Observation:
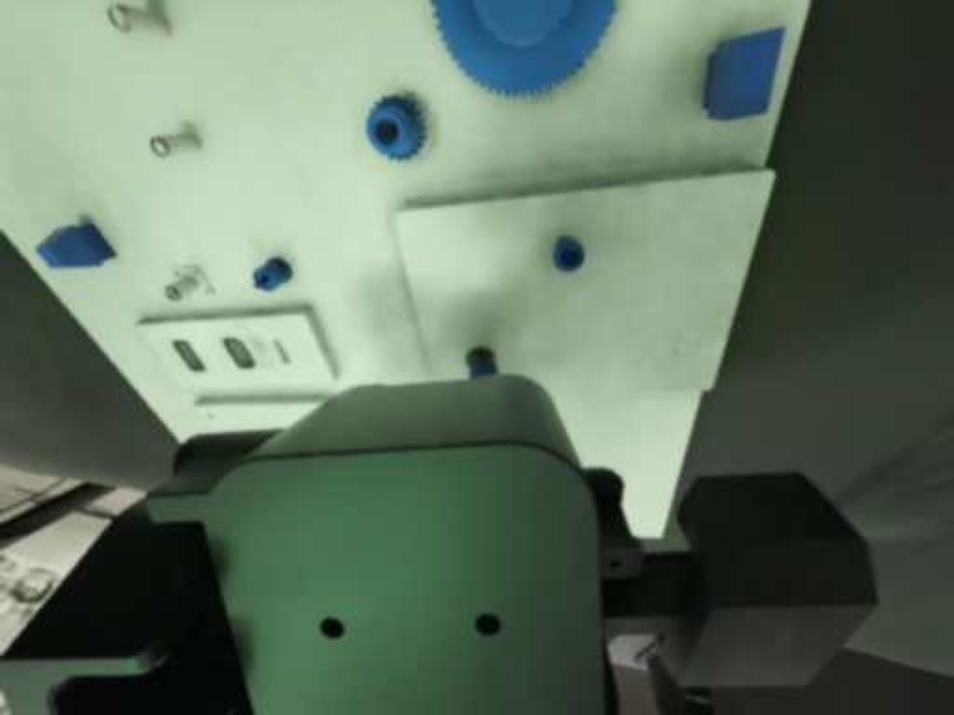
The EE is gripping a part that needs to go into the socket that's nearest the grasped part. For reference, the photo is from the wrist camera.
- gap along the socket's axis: 3.3 mm
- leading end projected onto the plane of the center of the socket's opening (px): [484, 366]
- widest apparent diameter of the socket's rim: 32 px
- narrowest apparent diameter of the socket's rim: 25 px

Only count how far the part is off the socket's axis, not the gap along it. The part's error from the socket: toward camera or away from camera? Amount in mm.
Away from camera, 3.8 mm.
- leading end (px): [483, 370]
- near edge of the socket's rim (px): [483, 347]
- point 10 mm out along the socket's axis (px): [479, 371]

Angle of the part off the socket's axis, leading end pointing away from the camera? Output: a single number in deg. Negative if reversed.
-4
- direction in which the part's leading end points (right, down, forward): [0.02, -0.64, 0.77]
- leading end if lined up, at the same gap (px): [480, 363]

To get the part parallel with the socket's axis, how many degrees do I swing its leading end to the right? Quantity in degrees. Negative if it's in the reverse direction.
7

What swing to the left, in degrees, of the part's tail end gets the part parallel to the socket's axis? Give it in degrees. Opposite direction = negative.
7
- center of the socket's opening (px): [481, 360]
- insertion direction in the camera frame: [0.12, -0.57, 0.81]

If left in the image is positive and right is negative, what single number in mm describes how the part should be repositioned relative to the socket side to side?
+2.3 mm

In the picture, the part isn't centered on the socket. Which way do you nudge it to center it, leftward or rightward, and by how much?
Leftward, 2.3 mm
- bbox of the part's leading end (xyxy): [469, 359, 498, 380]
